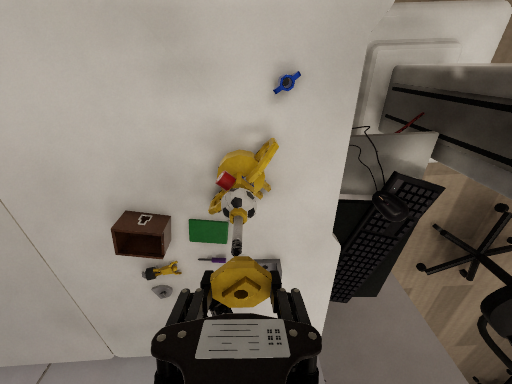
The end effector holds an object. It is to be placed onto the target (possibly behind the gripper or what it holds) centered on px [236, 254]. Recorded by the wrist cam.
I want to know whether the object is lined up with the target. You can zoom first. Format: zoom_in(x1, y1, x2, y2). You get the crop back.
zoom_in(190, 210, 290, 310)
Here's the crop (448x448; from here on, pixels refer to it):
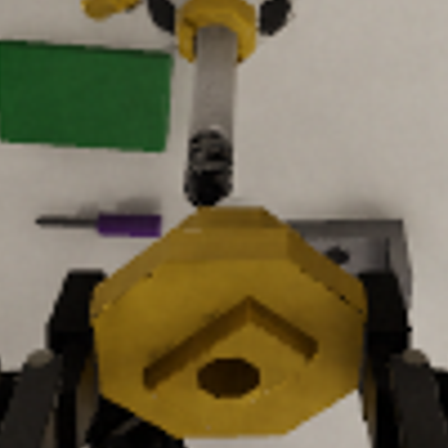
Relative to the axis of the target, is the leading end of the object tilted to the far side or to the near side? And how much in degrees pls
1° to the far side
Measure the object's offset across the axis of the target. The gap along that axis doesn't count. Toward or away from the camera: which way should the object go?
Toward the camera
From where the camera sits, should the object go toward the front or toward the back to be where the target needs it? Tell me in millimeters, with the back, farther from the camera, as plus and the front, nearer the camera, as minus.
-3.0 mm
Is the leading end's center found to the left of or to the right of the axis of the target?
right
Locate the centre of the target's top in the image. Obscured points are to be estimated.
(207, 198)
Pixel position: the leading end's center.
(232, 257)
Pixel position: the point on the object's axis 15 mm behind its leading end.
(230, 322)
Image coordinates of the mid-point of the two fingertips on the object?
(231, 318)
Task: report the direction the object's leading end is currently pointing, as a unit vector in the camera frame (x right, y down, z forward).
[-0.04, -0.49, 0.87]
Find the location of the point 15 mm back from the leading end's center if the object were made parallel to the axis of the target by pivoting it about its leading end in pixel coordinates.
(230, 323)
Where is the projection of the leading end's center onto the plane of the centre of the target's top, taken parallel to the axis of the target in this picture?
(233, 209)
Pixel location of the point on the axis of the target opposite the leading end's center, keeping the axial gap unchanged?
(204, 246)
